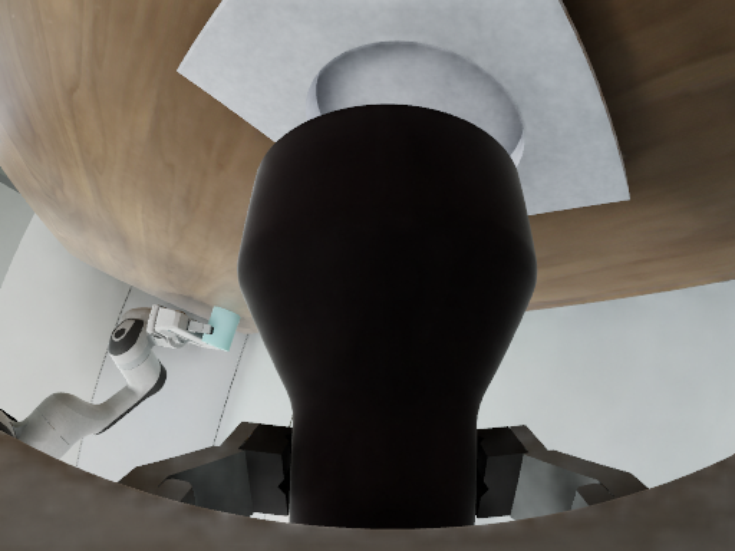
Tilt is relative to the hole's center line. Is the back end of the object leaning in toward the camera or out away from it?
toward
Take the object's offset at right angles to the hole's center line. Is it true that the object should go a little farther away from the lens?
Yes
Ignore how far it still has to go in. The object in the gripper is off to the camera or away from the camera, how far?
To the camera, 3.4 mm.
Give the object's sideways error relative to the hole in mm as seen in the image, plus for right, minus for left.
-1.4 mm
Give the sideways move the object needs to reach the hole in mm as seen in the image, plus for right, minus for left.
+1.4 mm
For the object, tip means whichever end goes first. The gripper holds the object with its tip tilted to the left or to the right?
The tip is tilted to the left.
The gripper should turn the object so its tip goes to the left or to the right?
So the tip goes to the right.
